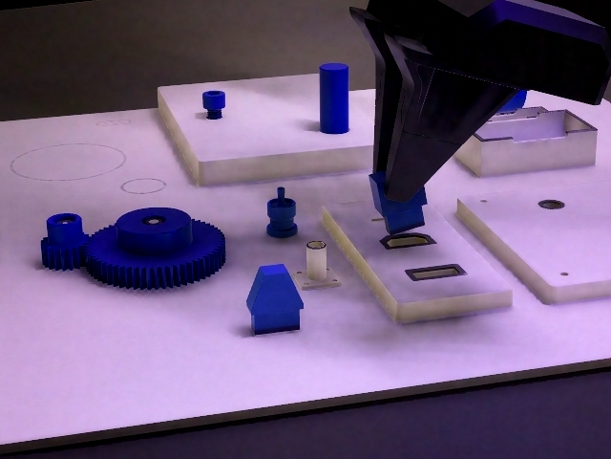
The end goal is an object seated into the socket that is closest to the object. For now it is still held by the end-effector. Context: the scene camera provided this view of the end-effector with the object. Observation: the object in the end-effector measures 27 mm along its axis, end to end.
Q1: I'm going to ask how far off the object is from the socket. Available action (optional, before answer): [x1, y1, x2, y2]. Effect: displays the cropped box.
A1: [350, 180, 450, 280]
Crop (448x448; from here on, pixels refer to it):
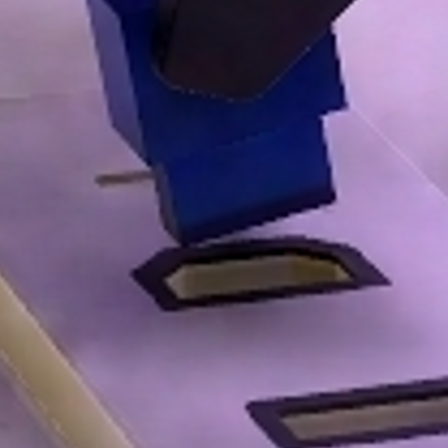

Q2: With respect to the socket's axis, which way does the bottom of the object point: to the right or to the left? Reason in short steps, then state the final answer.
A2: Bottom at (246, 211)
10 mm back along its center line: (229, 121)
If it were straight, that would be at (247, 117)
The difference has a component of 18.3 px to the left
At about 10.26 px/mm, that's 18.3 / 10.26 = 1.8 mm
Its top leans asin(1.8 / 10) = 10° that way, so its bottom points to the right
=> Right
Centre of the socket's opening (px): (253, 270)
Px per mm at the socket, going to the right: 10.1
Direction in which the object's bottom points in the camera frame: [0.20, 0.89, 0.41]
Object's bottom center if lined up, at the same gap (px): (254, 209)
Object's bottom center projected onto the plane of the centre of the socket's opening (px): (246, 271)
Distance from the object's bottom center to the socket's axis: 0.9 mm
